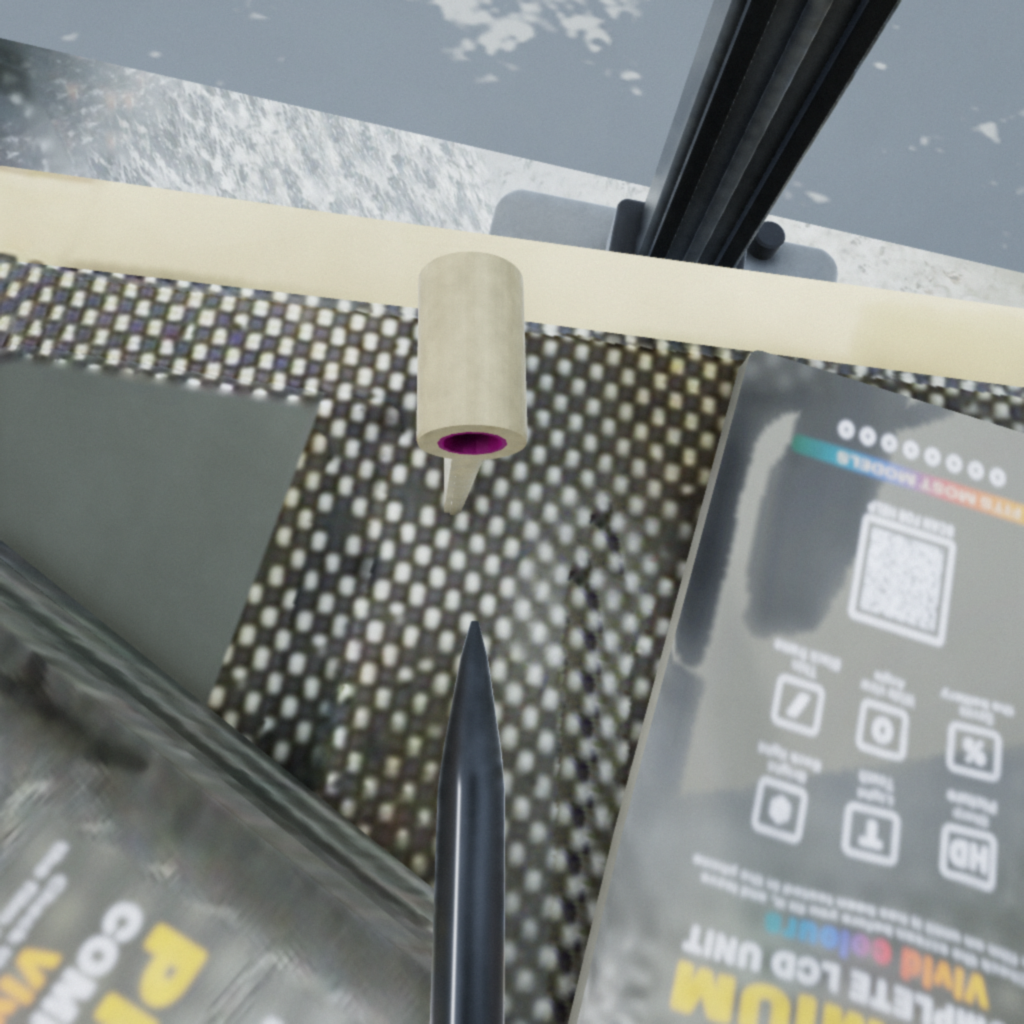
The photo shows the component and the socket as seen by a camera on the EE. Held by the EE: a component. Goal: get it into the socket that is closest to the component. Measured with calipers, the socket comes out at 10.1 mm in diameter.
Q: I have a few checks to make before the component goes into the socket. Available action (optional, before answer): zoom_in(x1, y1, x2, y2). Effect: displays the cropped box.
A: zoom_in(220, 330, 800, 910)
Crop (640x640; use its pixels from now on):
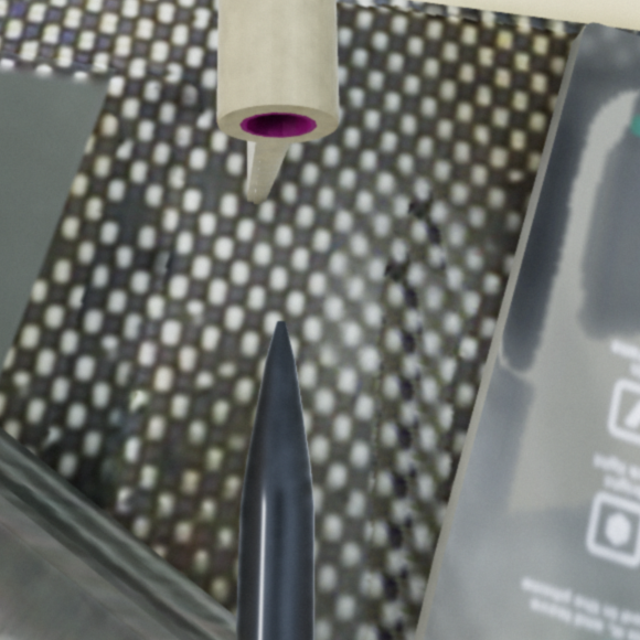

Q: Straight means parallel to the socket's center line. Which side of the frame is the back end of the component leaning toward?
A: Left

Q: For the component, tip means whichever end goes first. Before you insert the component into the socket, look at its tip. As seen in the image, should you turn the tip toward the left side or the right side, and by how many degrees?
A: The left side, 2 degrees

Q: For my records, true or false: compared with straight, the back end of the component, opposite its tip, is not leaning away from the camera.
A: True

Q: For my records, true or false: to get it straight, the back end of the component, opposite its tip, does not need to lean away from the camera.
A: False

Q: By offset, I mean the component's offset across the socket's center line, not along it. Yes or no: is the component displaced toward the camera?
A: Yes

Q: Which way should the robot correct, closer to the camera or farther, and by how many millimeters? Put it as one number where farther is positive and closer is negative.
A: +6.3 mm
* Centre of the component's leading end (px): [281, 321]
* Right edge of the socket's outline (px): [312, 125]
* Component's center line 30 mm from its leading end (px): [276, 571]
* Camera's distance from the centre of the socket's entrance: 11.1 cm
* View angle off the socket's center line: 71 deg
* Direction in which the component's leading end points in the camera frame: [0.00, -0.95, 0.32]
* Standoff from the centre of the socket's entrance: 29.6 mm
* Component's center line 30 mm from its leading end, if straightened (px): [283, 566]
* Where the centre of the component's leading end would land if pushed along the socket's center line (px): [279, 111]
